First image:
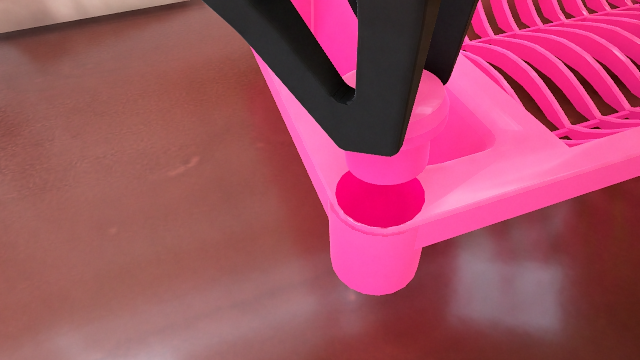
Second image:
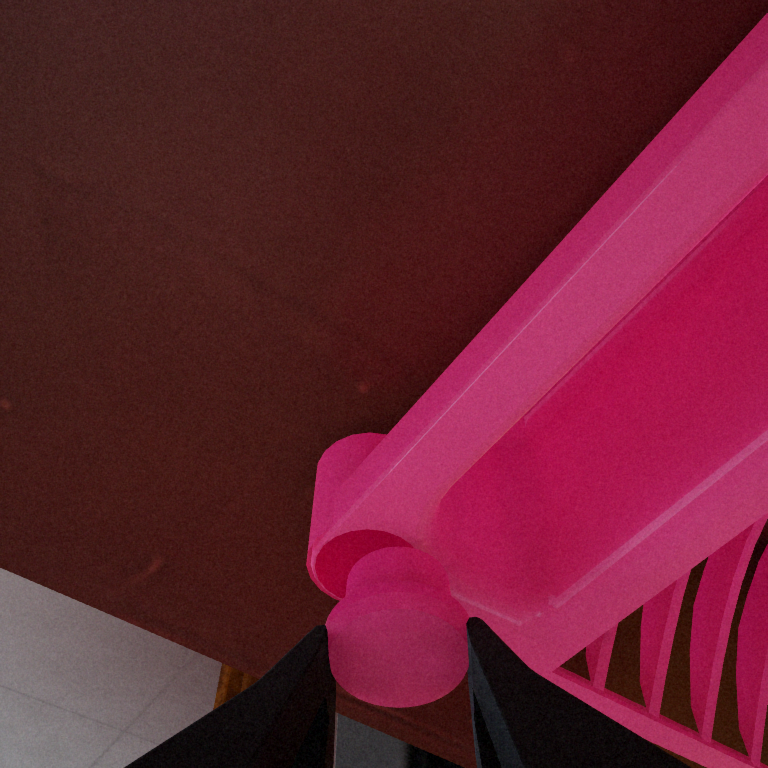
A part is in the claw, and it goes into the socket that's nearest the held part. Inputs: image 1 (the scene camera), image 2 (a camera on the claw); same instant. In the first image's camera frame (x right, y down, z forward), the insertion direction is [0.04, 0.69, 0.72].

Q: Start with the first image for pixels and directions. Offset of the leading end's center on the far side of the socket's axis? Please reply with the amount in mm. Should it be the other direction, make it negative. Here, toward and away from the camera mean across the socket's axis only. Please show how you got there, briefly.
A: The first image: leading end at (386, 156), socket at (379, 192)
The second image: leading end at (398, 586), socket at (368, 567)
Let g be the gap along the axis, d the offset away from the first image's camera, and s the offset to the right in the first image
s ≈ 0.8 mm
In the first image it looks 9.9 mm out along the axis: 0.67 g + 0.74 d = 9.9
In the second image it looks 3.7 mm out along the axis: 0.74 g - 0.31 d + 0.6 s = 3.7
Solving: g = 7.2 mm, d = 6.8 mm
Answer: +6.8

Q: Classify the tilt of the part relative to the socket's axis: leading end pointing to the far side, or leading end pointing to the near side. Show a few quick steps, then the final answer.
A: If it were straight, the part would be seen about 47° from end-on
It's seen about 49° from end-on
Its back end leans 49 - 47 = 2° to the far side, so its leading end points to the near side
Answer: Near side

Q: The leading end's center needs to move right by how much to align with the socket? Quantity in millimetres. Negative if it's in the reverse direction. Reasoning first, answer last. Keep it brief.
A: Leading end at (386, 156), socket at (379, 192)
Gap along the axis ≈ 7.2 mm
Pushed straight in, it lands at (384, 175)
Its miss has a component of 3.0 px right
Scale that way ≈ 3.66 px/mm
Offset = 3.0 / 3.66 = 0.8 mm
Answer: -0.8

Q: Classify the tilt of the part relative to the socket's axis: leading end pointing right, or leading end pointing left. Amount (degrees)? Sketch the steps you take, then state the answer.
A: Leading end at (386, 156)
10 mm back along its center line: (385, 126)
If it were straight, that would be at (389, 127)
The difference has a component of 3.4 px left
At about 4.02 px/mm, that's 3.4 / 4.02 = 0.8 mm
Its back end leans asin(0.8 / 10) = 5° that way, so its leading end points right
Answer: Right, 5°
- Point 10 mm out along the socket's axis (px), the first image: (382, 166)
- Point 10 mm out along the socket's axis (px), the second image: (367, 603)
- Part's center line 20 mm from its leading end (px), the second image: (398, 660)
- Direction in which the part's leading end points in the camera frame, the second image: [0.01, -0.49, 0.87]
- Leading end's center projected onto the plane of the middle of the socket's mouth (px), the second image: (397, 560)

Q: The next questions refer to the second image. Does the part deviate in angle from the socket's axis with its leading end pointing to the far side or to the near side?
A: Far side

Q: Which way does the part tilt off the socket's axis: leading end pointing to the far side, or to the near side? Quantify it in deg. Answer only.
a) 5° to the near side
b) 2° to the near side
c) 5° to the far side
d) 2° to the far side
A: c
